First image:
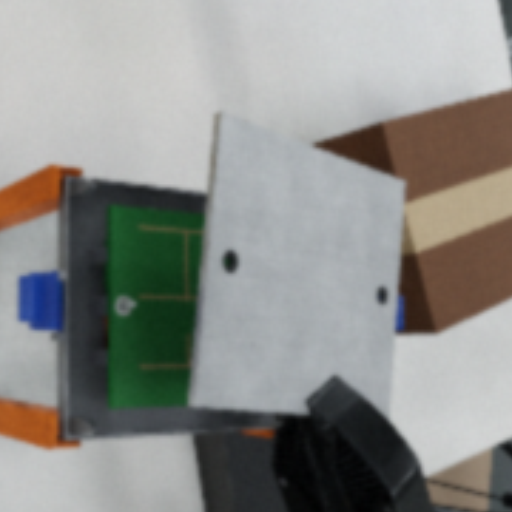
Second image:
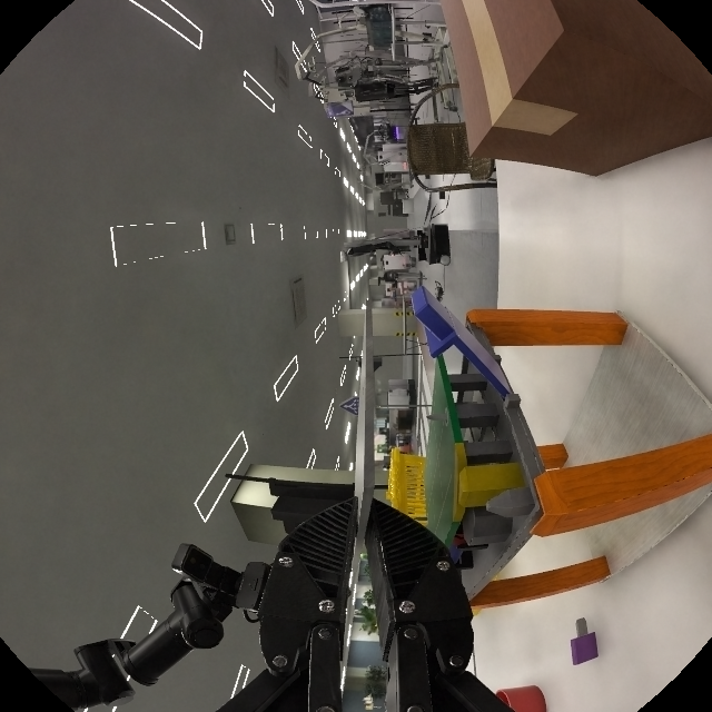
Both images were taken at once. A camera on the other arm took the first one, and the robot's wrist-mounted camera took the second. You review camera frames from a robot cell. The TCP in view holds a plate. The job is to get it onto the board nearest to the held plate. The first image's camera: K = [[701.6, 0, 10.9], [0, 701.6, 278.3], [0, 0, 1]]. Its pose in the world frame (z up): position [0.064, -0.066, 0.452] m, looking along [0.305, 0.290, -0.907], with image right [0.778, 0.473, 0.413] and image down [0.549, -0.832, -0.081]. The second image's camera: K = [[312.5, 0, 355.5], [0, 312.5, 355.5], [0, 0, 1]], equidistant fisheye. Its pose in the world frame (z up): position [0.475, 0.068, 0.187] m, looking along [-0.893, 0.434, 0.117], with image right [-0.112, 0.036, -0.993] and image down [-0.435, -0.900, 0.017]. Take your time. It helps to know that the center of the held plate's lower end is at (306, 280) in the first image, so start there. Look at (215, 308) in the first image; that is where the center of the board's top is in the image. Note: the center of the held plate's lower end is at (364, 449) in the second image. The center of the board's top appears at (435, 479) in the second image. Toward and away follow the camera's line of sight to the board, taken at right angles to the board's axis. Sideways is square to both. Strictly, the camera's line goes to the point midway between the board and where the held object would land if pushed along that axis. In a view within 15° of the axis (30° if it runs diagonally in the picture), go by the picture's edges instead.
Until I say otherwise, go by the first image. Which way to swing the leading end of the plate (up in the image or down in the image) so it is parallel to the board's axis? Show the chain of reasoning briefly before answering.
Leading end at (306, 280)
10 mm back along its center line: (324, 279)
If it were straight, that would be at (323, 278)
The difference has a component of 1.6 px down in the image
At about 2.14 px/mm, that's 1.6 / 2.14 = 0.7 mm
Its tail end leans asin(0.7 / 10) = 4° that way, so its leading end points up in the image
Final answer: down

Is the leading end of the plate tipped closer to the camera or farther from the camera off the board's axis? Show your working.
If it were straight, the plate would be seen about 47° from end-on
It's seen about 54° from end-on
Its tail end leans 54 - 47 = 7° farther from the camera, so its leading end points closer to the camera
Final answer: closer

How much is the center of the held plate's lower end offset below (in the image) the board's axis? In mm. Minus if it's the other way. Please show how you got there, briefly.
Leading end at (306, 280), board at (215, 308)
Gap along the axis ≈ 45.6 mm
Pushed straight on, it lands at (238, 286)
Its miss has a component of 19.7 px up in the image
Scale that way ≈ 1.88 px/mm
Offset = 19.7 / 1.88 = 10.5 mm
Final answer: -10.5

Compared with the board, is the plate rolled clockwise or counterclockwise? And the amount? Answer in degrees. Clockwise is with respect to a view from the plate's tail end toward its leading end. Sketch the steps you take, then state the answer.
Across its leading end, its midline runs from (295, 413) to (316, 151)
Matched to the board, that would run from (303, 413) to (308, 148)
So it's rolled about 5° clockwise
Final answer: clockwise, 5°

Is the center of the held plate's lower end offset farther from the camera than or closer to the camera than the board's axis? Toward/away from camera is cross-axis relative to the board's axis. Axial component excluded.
farther

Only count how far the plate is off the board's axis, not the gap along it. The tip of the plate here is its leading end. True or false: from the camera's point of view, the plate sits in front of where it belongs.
False
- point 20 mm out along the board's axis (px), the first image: (242, 306)
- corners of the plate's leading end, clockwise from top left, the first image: (214, 113), (398, 182), (382, 419), (187, 406)
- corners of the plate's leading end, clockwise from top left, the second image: (371, 299), (374, 487), (356, 572), (360, 436)
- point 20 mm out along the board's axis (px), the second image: (404, 480)
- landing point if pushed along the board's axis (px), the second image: (436, 449)

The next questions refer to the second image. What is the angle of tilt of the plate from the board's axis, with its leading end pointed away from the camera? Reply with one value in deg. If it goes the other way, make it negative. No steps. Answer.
8
